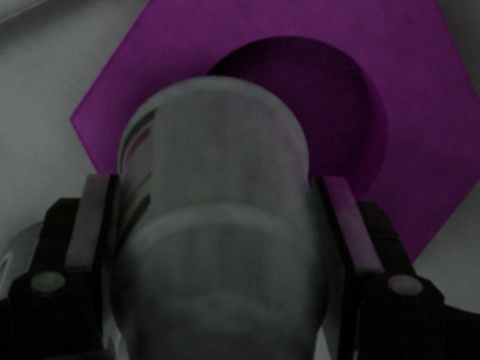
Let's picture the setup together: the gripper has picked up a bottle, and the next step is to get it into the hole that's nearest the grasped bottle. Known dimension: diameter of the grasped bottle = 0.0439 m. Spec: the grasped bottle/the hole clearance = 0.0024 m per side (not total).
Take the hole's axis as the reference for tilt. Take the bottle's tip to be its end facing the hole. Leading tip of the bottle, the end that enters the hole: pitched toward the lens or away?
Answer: Toward the lens
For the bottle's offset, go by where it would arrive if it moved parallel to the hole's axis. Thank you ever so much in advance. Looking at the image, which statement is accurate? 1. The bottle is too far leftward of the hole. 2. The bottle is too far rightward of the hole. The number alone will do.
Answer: 1
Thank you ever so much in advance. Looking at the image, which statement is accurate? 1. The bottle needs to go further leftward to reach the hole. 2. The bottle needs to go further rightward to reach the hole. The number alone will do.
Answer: 2
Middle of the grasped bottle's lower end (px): (212, 160)
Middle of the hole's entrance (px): (285, 136)
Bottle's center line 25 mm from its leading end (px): (215, 219)
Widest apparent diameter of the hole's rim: 205 px
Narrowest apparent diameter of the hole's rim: 195 px
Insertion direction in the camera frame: [0.01, -0.21, 0.98]
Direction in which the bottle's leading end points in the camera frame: [0.00, -0.39, 0.92]
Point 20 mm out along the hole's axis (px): (294, 162)
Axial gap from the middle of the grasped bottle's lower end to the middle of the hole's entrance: 5.9 mm
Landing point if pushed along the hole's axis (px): (212, 153)
